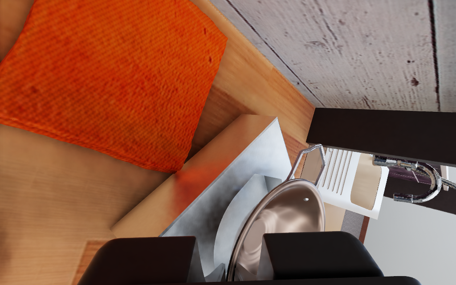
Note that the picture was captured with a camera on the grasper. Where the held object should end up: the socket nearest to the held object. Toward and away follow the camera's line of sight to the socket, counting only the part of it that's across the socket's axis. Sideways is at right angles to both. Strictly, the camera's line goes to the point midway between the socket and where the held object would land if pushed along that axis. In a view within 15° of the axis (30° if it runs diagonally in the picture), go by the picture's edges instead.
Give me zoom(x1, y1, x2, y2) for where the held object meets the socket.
zoom(150, 65, 370, 285)
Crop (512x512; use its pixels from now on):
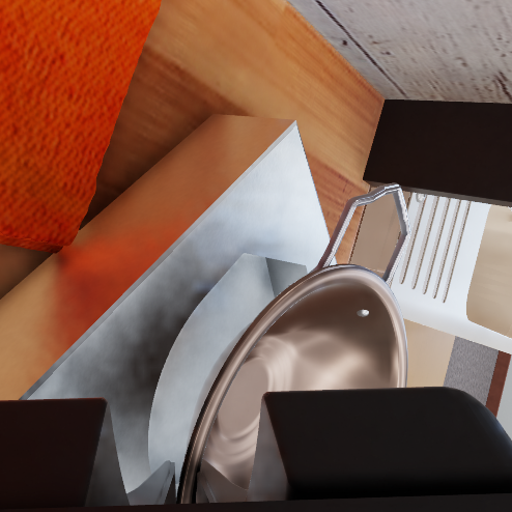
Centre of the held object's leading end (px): [241, 397]
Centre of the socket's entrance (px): [244, 385]
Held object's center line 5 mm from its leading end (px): [253, 404]
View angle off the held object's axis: 54 deg
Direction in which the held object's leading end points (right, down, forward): [-0.64, -0.12, 0.75]
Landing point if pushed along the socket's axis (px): [234, 393]
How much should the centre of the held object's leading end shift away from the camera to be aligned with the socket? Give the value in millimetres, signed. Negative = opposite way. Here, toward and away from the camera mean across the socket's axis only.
4.0
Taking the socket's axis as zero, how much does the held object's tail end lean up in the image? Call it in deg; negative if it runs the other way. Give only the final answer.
-1
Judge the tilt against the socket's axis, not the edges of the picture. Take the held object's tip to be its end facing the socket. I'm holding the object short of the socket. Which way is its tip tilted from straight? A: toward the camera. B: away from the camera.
B
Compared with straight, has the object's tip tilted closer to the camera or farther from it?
Farther from the camera.
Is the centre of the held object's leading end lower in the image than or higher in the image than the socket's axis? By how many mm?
3.9 mm lower
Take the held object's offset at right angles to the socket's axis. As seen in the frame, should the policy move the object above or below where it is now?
Above
